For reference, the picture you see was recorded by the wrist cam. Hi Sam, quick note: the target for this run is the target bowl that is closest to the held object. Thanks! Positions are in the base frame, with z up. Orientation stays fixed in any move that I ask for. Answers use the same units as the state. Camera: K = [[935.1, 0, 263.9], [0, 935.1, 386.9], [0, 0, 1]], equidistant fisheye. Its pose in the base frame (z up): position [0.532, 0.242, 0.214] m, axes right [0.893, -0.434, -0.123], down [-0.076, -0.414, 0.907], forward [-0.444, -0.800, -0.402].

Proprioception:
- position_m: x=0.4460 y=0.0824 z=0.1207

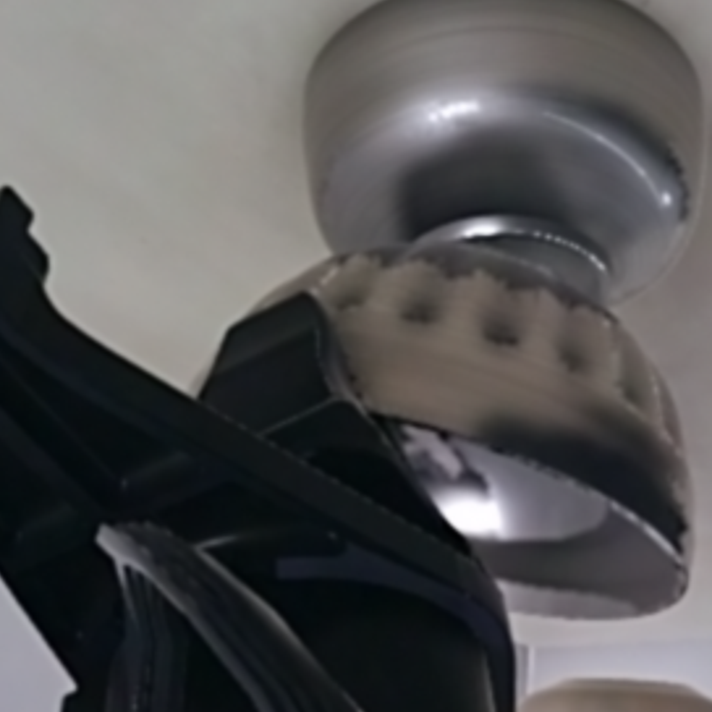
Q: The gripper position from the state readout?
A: x=0.4460 y=0.0824 z=0.1207
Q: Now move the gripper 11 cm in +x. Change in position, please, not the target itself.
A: x=0.1100 y=0.0000 z=0.0000
